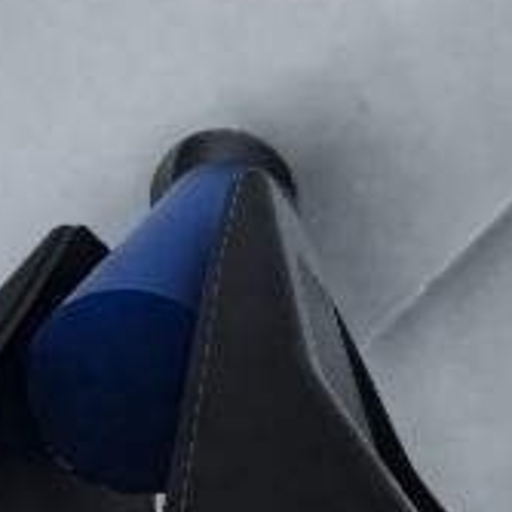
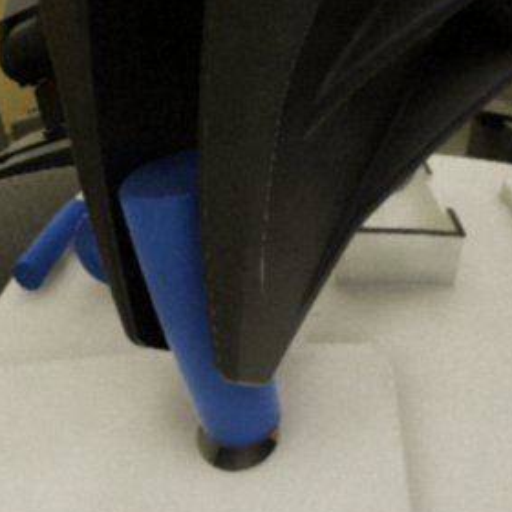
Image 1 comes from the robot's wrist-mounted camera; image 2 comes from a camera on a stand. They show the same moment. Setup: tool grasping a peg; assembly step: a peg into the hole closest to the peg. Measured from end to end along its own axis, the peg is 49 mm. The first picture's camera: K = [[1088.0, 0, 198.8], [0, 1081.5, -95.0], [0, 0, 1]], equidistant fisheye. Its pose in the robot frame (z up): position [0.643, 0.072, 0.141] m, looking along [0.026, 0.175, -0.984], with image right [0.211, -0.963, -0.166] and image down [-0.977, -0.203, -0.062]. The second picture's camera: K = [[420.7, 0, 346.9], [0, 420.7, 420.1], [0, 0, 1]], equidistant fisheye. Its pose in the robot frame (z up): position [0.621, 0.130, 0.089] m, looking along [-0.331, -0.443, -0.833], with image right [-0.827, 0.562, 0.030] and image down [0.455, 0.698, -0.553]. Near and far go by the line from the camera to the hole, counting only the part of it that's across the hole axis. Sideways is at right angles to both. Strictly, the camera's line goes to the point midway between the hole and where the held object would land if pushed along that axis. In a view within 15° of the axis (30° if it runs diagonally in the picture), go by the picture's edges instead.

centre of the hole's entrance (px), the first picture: x=222, y=201
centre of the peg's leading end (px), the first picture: x=230, y=228
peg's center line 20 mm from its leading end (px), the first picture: x=199, y=279
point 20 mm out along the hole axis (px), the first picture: x=192, y=244
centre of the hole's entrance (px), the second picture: x=237, y=432
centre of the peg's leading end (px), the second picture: x=241, y=414
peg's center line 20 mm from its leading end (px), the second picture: x=222, y=343
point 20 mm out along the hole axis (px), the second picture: x=214, y=366
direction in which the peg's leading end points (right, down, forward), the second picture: [-0.05, 0.56, 0.83]
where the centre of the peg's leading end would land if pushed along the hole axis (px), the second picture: x=243, y=421
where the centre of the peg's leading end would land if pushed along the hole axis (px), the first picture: x=233, y=223
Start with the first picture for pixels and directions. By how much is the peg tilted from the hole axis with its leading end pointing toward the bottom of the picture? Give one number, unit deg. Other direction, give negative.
-1
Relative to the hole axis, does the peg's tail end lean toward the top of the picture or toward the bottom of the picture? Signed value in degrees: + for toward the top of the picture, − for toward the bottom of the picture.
-1
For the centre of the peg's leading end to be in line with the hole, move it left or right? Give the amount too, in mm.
1.2 mm left
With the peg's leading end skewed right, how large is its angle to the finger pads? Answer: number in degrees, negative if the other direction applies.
0
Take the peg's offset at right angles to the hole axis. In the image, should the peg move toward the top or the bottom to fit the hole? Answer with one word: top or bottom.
top
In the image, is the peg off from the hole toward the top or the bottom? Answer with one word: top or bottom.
bottom
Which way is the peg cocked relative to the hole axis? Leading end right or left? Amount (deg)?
0°
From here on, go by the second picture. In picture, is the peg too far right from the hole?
Yes
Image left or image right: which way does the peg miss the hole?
Image right
